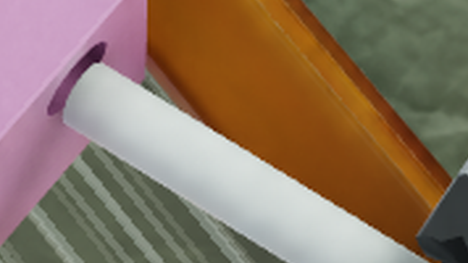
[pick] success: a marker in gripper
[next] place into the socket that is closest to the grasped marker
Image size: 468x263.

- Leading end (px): (83, 93)
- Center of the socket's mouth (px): (76, 78)
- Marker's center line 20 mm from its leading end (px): (206, 168)
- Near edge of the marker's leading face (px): (74, 86)
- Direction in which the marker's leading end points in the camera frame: [-0.81, -0.48, 0.33]
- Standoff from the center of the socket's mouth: 1.7 mm
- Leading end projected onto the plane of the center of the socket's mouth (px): (73, 85)
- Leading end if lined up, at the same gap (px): (86, 86)
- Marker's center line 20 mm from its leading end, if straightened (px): (200, 184)
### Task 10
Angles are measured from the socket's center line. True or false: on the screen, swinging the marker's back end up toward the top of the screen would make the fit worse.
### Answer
True
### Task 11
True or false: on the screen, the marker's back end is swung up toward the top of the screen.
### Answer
True
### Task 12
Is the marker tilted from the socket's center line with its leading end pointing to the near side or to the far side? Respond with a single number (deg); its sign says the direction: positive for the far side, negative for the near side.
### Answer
+7
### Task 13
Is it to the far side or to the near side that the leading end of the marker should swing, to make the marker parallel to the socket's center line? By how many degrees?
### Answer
7 degrees to the near side
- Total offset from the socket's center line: 1.6 mm
